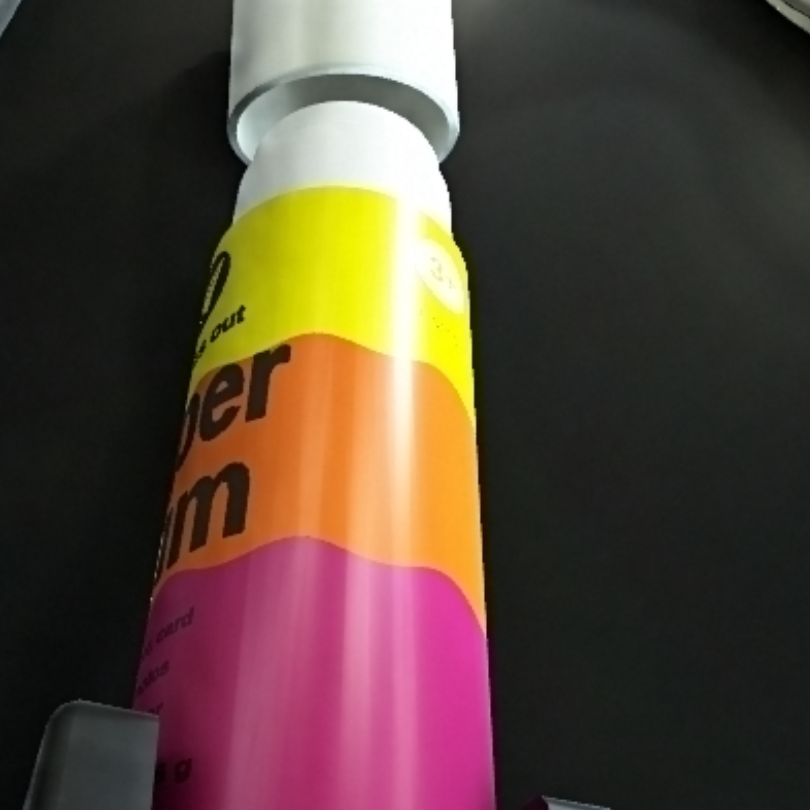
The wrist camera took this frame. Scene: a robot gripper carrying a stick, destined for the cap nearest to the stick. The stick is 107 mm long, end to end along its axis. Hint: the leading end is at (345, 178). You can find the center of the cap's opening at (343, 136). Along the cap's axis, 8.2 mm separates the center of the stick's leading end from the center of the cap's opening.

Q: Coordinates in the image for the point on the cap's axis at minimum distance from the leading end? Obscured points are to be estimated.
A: (343, 190)

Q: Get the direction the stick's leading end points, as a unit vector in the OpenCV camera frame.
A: [0.05, -0.69, 0.72]

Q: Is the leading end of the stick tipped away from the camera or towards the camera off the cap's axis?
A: away

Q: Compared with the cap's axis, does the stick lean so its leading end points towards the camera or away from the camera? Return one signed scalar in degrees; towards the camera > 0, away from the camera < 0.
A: -22

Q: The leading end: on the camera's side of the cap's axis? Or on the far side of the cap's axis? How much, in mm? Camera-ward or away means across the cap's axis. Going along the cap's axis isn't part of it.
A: 3.0 mm to the camera's side

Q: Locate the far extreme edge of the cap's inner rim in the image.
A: (343, 189)

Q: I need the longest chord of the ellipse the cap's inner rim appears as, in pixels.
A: 213

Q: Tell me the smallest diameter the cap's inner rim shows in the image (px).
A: 116

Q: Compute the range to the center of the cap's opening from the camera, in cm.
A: 15.9 cm

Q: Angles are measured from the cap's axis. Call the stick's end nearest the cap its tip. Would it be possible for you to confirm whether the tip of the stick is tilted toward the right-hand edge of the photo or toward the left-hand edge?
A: It is tilted toward the right-hand edge.

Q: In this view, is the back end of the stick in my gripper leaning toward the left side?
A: Yes

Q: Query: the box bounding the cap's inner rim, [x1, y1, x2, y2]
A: [236, 73, 449, 189]

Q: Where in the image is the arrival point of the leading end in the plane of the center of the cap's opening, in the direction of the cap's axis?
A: (344, 123)

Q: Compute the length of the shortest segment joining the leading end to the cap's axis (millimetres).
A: 3.0
